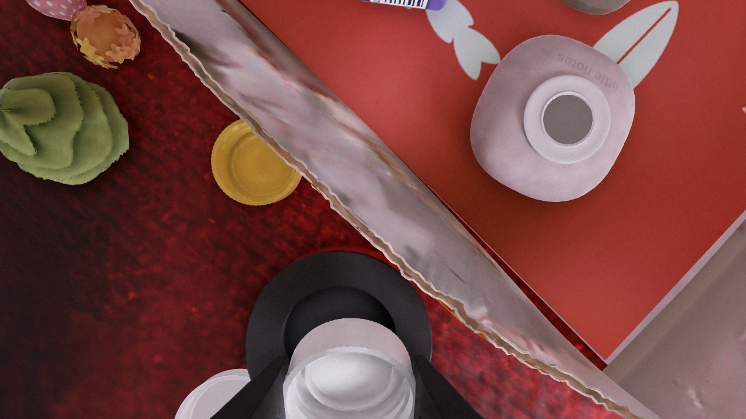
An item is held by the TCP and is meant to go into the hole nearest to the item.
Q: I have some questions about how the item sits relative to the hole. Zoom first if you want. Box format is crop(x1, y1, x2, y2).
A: crop(170, 129, 460, 419)
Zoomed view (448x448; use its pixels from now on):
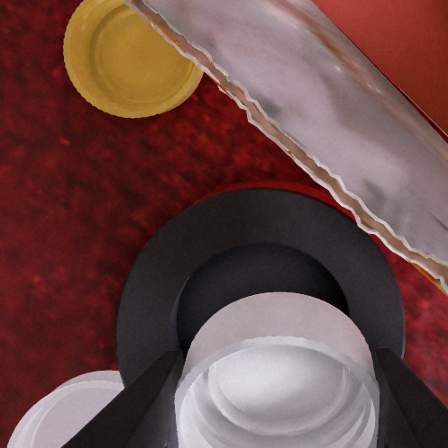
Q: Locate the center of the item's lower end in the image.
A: (279, 364)
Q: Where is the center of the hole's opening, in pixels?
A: (261, 333)
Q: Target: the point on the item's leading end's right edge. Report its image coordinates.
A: (369, 371)
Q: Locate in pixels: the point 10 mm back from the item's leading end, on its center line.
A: (278, 406)
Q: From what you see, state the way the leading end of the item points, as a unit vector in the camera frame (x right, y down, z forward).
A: [-0.03, -0.34, 0.94]
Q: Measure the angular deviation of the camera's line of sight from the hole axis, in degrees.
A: 18°
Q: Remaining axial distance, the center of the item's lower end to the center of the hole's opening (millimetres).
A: 16.8 mm
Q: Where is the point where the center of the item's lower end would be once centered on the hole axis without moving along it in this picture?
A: (255, 362)
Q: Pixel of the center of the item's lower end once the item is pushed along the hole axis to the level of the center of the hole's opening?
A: (281, 334)
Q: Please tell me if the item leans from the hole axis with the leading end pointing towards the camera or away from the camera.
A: Towards
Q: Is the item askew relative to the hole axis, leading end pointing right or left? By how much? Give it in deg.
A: Left, 2°
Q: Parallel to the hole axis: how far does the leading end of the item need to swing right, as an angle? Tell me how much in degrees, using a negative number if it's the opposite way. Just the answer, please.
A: 2
